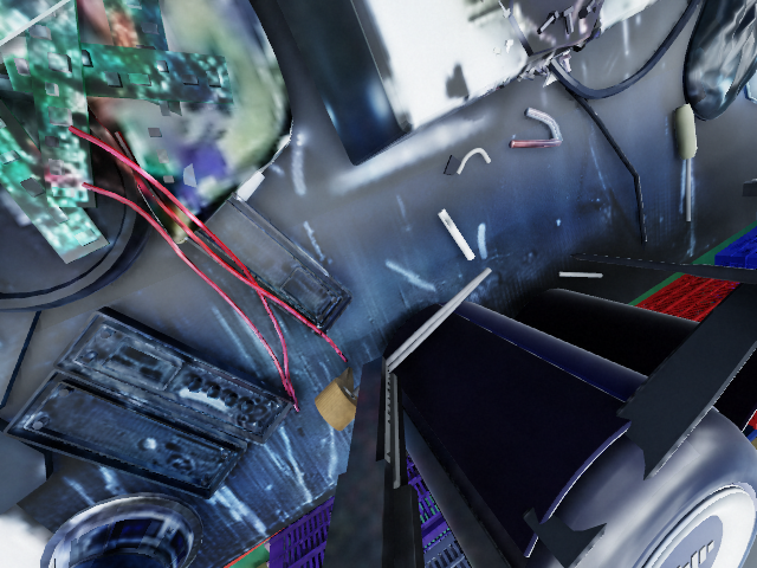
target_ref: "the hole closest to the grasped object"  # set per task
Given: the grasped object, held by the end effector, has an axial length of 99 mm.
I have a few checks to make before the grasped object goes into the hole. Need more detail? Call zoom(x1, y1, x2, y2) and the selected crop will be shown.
zoom(310, 320, 430, 440)
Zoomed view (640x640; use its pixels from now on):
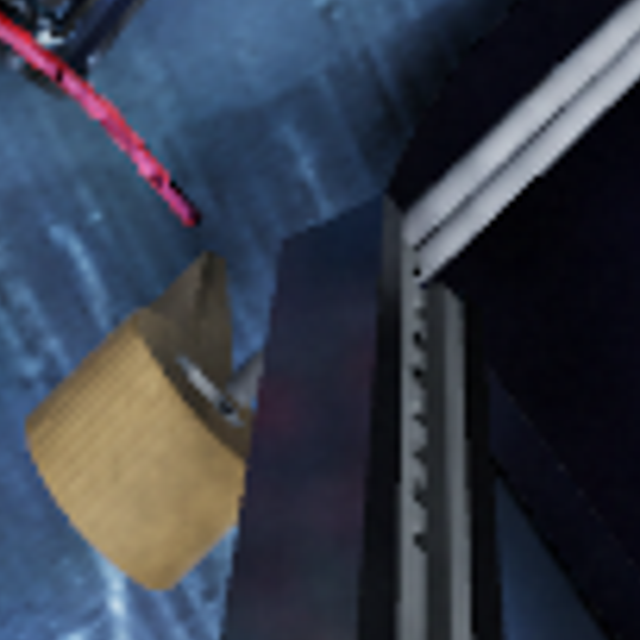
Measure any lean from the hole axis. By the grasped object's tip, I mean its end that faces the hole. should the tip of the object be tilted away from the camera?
no
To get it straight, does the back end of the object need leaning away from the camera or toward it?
Away from the camera
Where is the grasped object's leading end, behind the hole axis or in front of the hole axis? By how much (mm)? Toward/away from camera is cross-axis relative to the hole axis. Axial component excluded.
Can't tell exactly from this view: somewhere between 1.0 mm in front and 11.0 mm behind. I'd look again from closer, or from another side.
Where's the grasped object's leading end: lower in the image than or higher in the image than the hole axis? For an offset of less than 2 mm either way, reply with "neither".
lower
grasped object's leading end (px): x=246, y=405
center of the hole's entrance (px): x=209, y=390
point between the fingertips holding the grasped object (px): x=382, y=283
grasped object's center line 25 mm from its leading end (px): x=426, y=233
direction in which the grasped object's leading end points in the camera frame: [-0.73, 0.69, -0.02]
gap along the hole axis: 1.4 mm
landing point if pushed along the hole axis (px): x=236, y=415
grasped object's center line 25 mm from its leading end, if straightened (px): x=424, y=229
